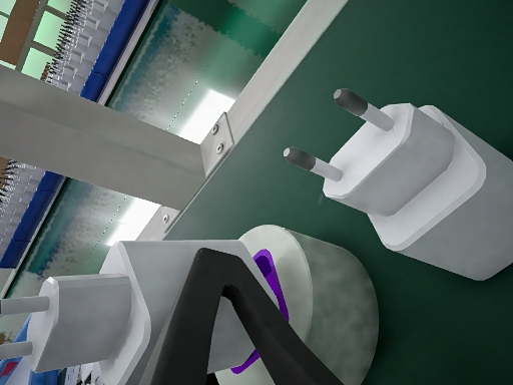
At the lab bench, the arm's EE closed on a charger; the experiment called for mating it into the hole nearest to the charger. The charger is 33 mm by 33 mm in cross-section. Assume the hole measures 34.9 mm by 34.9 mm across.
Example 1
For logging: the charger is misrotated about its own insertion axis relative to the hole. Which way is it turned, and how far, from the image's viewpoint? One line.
counterclockwise 7 degrees
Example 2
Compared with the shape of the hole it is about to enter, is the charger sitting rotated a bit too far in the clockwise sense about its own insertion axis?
No
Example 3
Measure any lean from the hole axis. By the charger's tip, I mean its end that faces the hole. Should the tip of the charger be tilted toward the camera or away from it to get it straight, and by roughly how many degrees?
Toward the camera, 5°
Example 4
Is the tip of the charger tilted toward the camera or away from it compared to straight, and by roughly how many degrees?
Away from the camera, 5°
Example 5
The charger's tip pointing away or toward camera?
away
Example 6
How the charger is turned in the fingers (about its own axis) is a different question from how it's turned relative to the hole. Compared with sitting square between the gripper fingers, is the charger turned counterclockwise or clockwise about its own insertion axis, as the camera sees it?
Counterclockwise
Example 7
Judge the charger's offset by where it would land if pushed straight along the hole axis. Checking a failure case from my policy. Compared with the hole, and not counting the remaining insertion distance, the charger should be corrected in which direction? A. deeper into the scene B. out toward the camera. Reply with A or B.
A
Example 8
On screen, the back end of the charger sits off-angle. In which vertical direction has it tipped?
Down
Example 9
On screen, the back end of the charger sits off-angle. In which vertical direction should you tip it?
Up
